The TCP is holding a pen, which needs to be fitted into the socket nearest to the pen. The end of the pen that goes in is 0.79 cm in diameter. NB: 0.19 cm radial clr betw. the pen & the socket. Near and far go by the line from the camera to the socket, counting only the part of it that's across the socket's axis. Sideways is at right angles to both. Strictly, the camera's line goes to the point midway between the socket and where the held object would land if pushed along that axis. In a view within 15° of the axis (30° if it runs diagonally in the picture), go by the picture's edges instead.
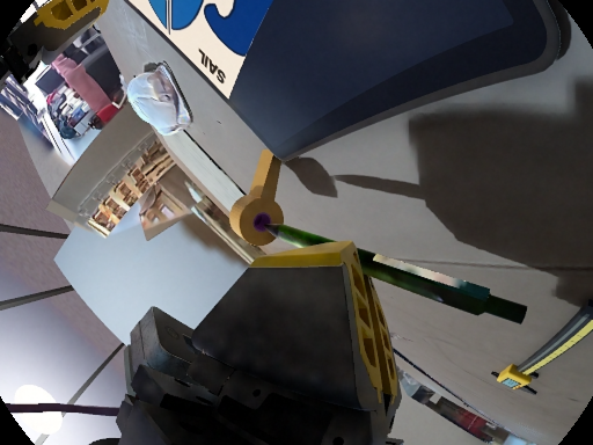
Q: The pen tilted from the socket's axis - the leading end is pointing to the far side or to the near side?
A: near side

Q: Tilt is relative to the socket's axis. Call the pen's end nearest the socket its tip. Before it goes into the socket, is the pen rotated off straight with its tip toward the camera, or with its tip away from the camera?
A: It's rotated with its tip toward the camera.

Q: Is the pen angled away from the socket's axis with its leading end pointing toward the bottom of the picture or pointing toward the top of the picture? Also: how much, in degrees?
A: 4° down
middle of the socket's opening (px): [262, 222]
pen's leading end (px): [264, 225]
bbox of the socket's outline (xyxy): [254, 214, 269, 230]
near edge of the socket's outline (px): [255, 218]
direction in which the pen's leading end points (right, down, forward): [-0.61, -0.17, 0.77]
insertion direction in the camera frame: [-0.53, -0.20, 0.82]
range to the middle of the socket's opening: 16.9 cm
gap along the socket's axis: 9.9 mm
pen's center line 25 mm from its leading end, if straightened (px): [282, 234]
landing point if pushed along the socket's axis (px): [259, 222]
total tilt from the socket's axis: 6°
